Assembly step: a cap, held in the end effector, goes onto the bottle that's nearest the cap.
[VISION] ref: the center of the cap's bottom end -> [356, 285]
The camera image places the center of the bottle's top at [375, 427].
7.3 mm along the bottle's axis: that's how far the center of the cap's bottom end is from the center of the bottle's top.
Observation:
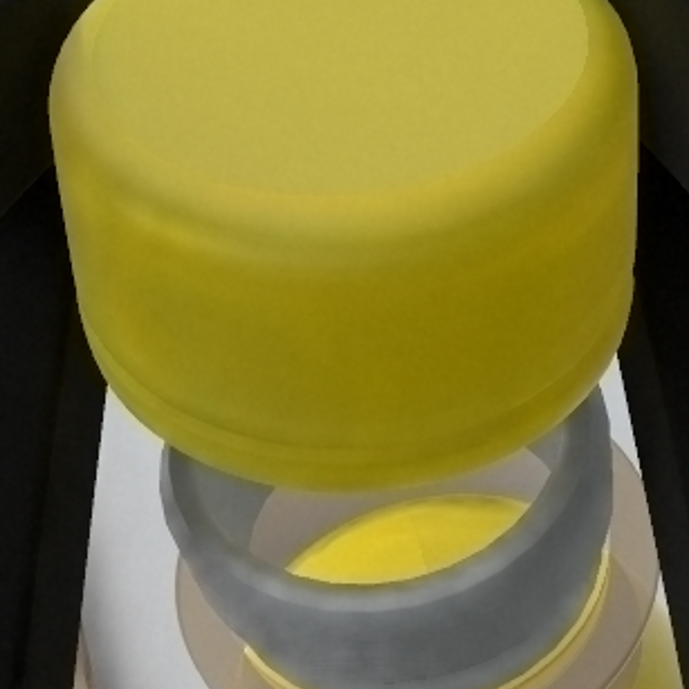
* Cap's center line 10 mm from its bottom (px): [347, 154]
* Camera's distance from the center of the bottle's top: 8.0 cm
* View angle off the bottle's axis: 37 degrees
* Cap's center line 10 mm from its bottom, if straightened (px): [325, 161]
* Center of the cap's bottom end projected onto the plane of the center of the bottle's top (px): [377, 362]
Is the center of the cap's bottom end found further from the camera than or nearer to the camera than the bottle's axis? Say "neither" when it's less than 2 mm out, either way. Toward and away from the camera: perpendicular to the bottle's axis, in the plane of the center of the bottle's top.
Further
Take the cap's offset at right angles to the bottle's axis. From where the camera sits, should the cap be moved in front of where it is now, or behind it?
in front
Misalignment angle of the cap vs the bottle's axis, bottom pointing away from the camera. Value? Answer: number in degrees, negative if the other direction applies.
-1
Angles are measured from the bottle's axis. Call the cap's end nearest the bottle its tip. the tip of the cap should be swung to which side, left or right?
right
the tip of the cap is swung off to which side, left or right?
left
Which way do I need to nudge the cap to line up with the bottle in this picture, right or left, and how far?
Left, 1.1 mm
